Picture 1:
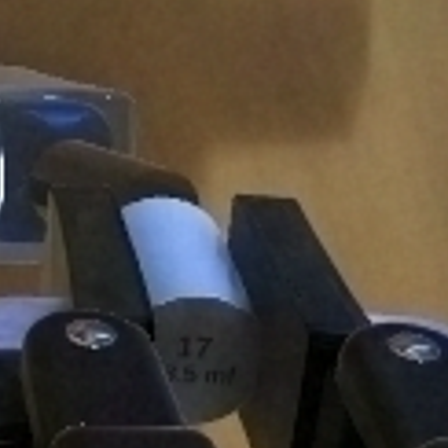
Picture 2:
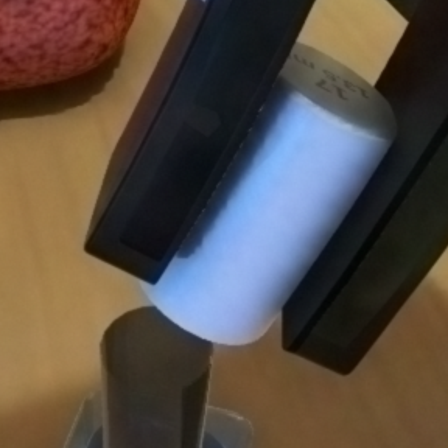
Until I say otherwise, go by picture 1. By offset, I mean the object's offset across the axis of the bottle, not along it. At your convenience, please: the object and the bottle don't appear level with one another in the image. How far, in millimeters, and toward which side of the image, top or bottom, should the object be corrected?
Toward the top, 5.1 mm

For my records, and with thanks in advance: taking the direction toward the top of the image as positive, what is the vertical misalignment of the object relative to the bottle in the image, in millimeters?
-5.1 mm

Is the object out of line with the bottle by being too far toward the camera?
Yes

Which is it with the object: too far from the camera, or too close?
Too close to the camera, 2.7 mm.

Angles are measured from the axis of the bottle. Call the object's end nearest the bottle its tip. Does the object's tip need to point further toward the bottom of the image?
Yes

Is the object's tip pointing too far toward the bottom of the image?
No

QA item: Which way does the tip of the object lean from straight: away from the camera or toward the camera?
The tip leans 18° away from the camera.

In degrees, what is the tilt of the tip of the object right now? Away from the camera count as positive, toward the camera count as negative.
+18°
